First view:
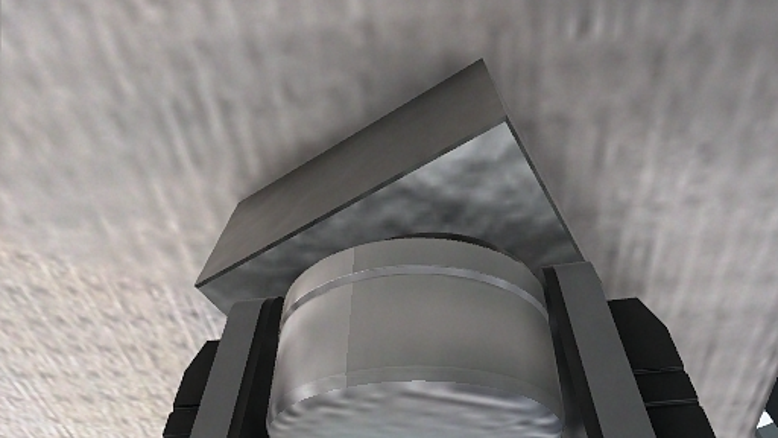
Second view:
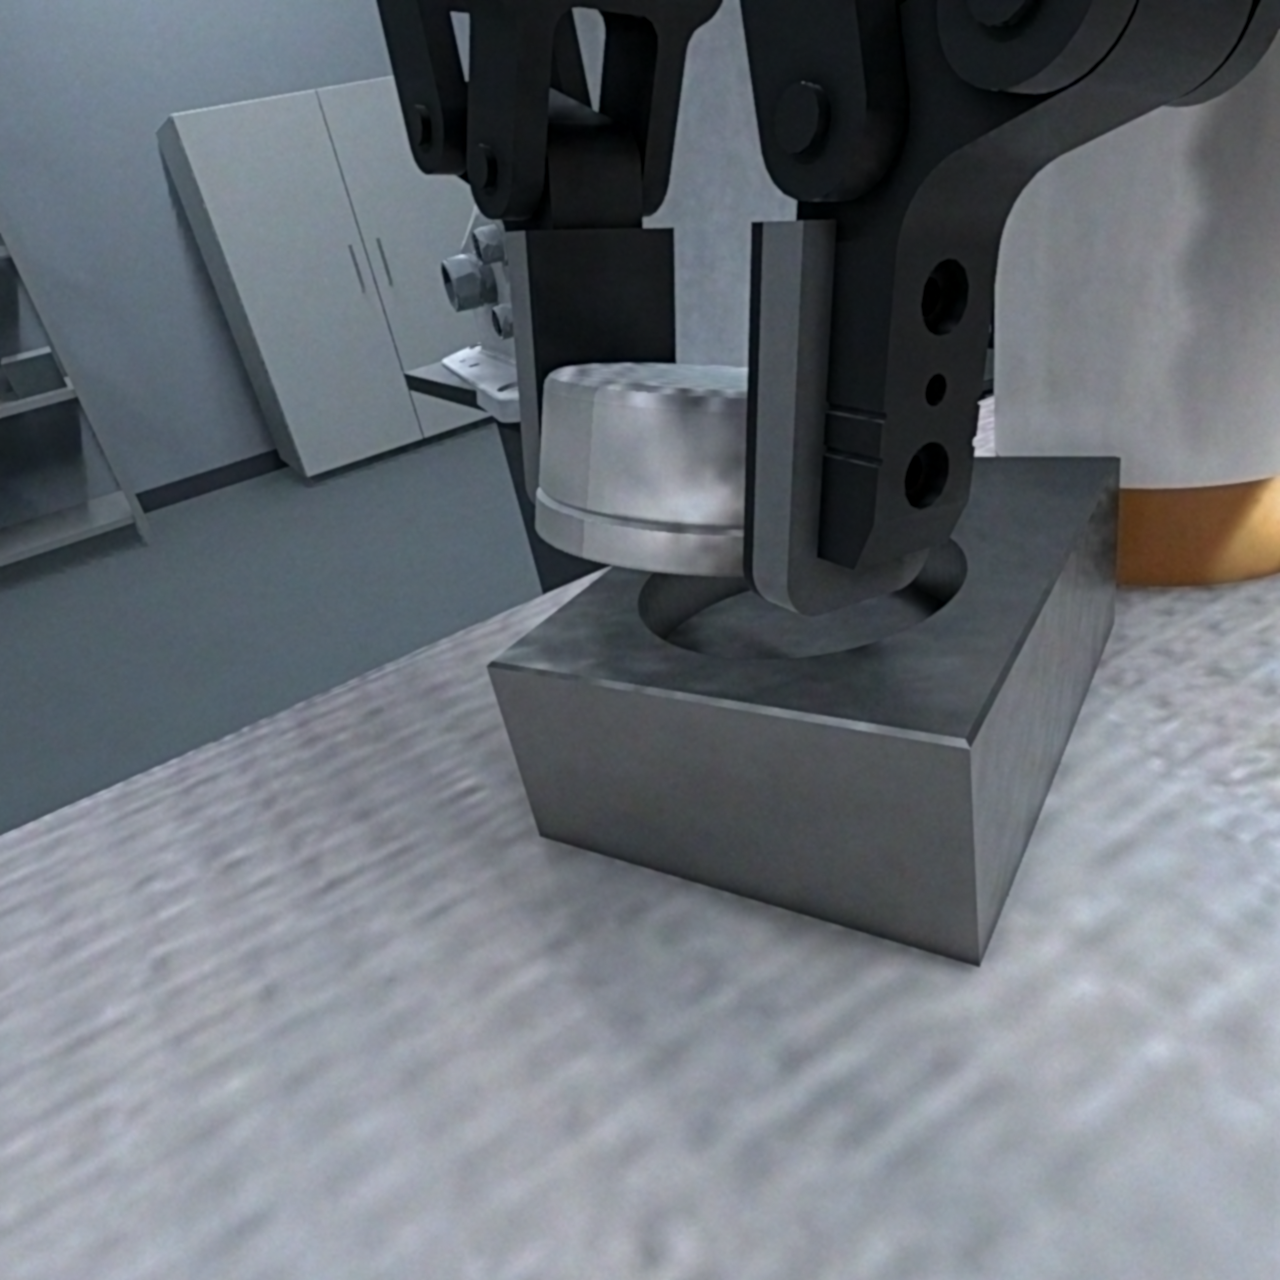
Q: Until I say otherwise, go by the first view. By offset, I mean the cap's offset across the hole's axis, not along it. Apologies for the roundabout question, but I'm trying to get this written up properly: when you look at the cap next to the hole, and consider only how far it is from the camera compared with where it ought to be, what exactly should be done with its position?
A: Move it farther from the camera

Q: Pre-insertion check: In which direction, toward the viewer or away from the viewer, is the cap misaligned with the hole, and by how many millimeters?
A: Toward the viewer, 15.5 mm

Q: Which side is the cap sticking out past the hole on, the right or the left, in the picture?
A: left

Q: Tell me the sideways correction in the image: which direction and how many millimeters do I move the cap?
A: Right, 2.7 mm

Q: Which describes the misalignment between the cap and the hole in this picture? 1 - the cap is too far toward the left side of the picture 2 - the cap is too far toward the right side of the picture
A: 1

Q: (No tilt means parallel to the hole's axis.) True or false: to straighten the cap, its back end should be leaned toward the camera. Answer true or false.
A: true
